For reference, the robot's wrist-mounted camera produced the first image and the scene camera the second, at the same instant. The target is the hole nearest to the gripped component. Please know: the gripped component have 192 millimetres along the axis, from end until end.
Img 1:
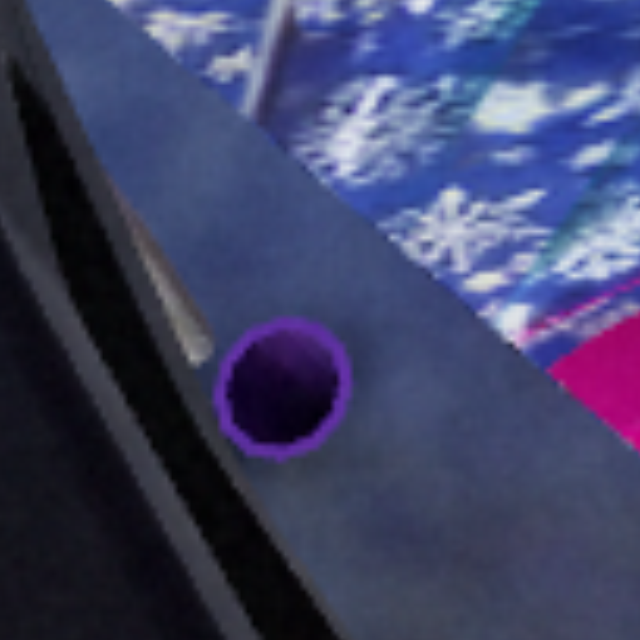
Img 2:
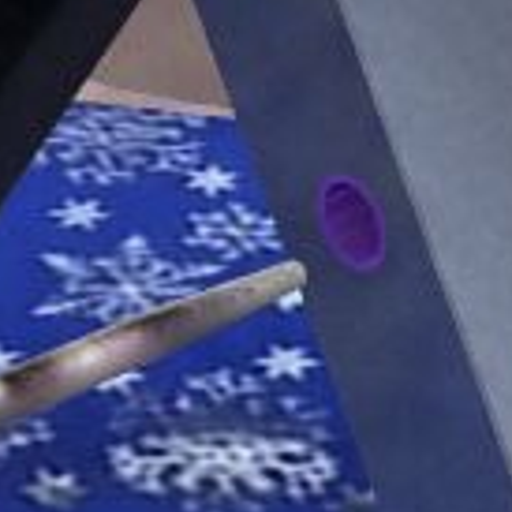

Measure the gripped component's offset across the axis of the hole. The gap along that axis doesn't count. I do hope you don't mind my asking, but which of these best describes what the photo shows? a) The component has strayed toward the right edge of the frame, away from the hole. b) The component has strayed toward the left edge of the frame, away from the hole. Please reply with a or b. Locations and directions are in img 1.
b
